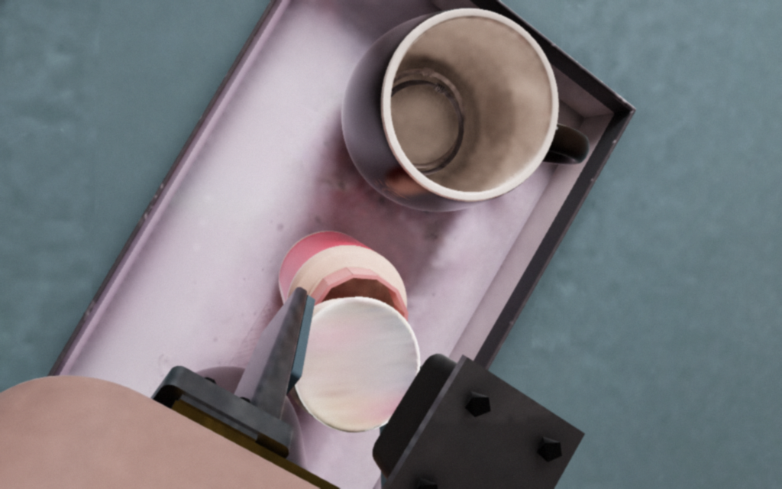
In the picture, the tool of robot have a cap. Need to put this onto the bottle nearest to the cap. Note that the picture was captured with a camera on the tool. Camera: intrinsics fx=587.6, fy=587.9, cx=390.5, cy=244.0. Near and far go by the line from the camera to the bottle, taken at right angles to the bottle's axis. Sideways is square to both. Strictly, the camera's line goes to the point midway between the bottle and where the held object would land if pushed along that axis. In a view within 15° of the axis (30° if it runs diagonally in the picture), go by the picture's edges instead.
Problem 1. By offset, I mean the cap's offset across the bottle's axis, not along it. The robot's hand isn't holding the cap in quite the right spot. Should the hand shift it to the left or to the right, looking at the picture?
It should shift it to the right.

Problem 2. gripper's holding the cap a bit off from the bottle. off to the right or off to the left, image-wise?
to the left

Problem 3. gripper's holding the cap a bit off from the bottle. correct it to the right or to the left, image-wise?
to the right

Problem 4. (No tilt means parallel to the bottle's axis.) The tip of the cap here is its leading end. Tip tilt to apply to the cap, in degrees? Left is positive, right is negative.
-14°

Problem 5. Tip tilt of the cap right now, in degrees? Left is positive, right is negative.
+14°

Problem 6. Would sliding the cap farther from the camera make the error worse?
Yes

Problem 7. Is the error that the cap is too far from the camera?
Yes

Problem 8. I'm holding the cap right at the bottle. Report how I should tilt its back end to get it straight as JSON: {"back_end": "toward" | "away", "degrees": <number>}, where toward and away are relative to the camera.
{"back_end": "away", "degrees": 7}
